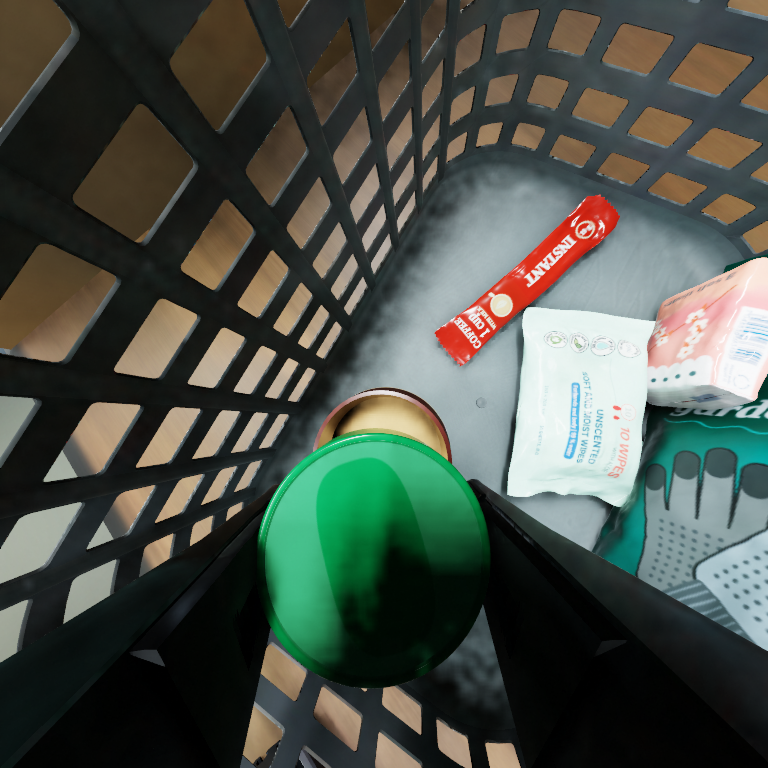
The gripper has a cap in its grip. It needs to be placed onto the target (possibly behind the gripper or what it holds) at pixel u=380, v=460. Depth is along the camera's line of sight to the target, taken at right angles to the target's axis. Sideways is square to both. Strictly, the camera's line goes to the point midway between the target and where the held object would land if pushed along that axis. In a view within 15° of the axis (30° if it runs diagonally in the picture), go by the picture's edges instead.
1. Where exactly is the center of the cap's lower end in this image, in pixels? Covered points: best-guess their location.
(375, 521)
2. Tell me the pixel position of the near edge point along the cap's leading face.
(406, 433)
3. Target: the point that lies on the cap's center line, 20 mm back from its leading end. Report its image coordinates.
(374, 552)
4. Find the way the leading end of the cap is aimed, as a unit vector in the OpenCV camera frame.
[-0.03, 0.13, 0.99]
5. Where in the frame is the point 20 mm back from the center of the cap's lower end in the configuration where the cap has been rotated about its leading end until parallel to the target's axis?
(366, 553)
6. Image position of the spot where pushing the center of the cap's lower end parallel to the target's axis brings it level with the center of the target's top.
(378, 509)
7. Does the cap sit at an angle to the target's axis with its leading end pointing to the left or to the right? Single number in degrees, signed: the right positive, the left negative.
-6.3
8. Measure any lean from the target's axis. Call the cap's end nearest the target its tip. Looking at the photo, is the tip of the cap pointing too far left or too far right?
It's pointing too far left.
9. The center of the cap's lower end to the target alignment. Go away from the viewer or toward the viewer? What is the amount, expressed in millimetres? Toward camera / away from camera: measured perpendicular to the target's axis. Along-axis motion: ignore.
Toward, 18.4 mm
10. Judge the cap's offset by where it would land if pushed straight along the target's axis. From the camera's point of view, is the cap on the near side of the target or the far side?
The far side.
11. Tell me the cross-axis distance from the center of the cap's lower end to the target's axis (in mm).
19.5 mm
